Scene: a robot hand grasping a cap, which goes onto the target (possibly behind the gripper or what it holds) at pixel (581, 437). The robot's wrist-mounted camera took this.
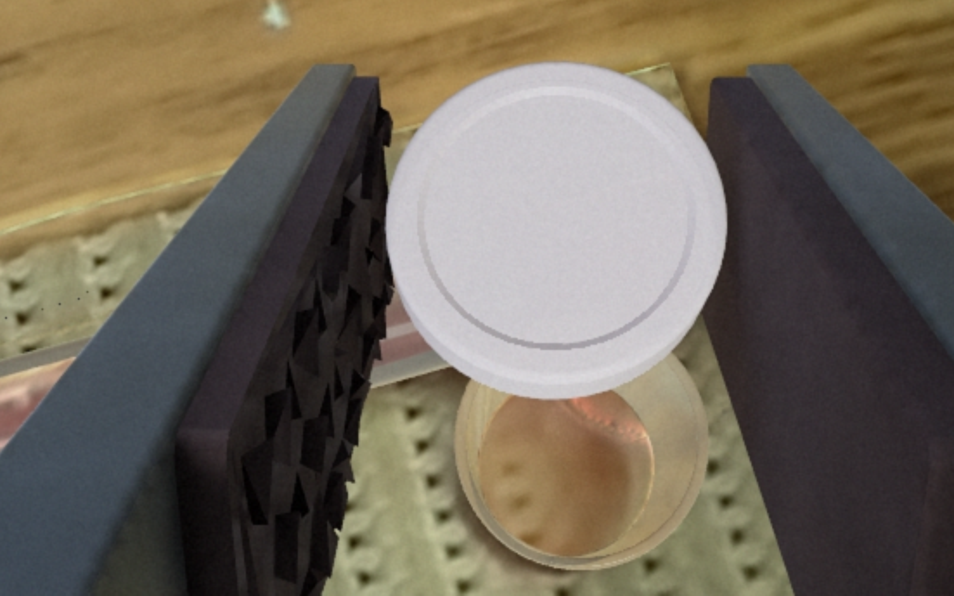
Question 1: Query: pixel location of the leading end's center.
(553, 239)
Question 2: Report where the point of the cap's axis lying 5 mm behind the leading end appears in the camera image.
(554, 217)
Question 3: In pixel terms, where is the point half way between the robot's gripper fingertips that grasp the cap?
(548, 189)
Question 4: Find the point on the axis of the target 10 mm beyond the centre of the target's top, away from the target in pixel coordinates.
(590, 423)
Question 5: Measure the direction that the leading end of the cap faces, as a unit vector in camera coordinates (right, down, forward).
[0.02, 0.29, 0.96]
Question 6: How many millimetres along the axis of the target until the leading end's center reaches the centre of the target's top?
Can't tell exactly when looking along the axis: about 13 to 24 mm. A side view would help.
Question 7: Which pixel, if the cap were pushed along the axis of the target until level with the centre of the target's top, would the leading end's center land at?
(544, 291)
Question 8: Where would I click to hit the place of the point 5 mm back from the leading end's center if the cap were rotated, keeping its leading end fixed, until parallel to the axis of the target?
(556, 219)
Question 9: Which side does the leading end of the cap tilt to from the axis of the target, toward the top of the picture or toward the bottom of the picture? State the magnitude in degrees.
Down, 2 degrees
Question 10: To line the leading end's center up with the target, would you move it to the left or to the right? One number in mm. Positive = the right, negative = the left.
3
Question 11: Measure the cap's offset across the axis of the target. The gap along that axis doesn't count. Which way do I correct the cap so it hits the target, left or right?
right
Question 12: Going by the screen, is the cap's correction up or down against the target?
The correction is down on the screen.
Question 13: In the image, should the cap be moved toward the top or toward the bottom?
Bottom
